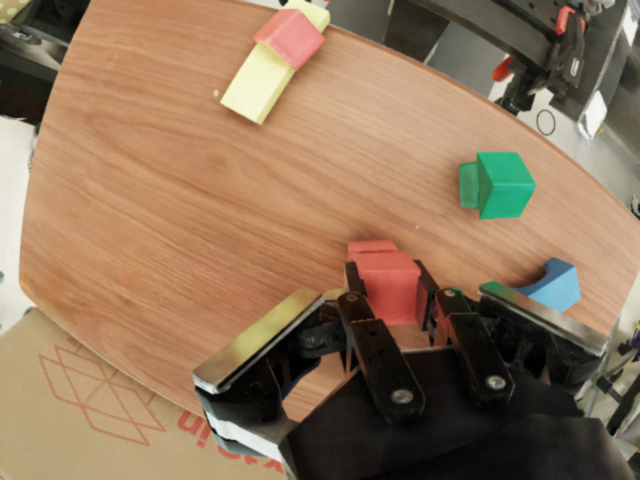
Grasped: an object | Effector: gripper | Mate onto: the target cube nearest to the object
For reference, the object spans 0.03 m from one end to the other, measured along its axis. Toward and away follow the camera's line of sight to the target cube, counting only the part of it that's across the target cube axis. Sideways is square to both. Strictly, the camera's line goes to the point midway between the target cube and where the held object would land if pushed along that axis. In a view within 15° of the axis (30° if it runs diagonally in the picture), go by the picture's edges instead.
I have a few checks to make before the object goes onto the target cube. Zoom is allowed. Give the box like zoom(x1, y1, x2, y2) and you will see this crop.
zoom(330, 210, 450, 330)
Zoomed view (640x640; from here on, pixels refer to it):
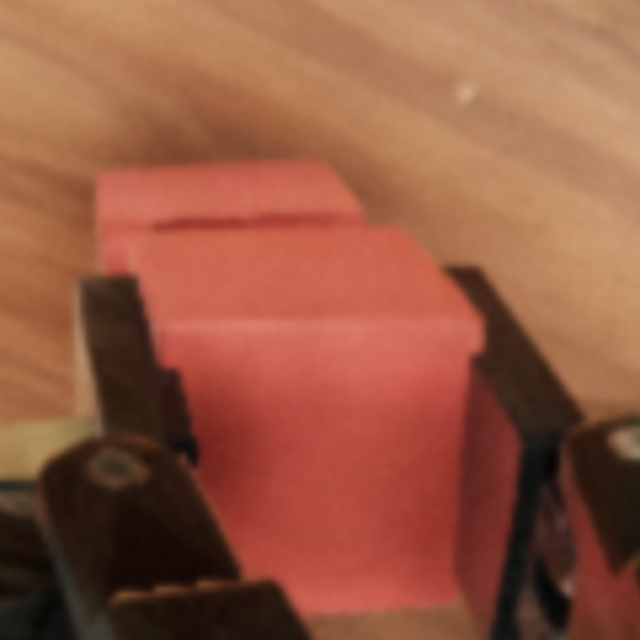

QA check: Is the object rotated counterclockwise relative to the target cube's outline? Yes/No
No

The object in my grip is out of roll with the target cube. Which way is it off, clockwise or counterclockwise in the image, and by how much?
Clockwise, by 3°.

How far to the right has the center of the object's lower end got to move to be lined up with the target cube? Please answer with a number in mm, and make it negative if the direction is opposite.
-2.0

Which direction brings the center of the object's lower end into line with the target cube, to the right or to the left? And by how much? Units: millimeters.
Left, 2.0 mm

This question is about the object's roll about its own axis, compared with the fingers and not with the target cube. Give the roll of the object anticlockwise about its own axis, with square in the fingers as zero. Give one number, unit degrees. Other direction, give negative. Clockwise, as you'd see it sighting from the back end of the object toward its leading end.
0

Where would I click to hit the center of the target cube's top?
x=238, y=347

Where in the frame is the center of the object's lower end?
x=262, y=357

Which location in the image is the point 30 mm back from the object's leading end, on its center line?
x=318, y=469

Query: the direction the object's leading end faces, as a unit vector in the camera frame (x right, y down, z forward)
[0.01, -0.22, 0.98]

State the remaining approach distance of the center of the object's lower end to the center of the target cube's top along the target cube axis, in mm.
6.9 mm

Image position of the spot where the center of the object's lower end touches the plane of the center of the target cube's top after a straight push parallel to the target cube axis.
x=255, y=339

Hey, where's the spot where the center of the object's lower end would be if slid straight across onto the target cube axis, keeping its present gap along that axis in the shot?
x=244, y=365

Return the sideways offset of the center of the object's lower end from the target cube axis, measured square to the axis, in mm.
2.0 mm
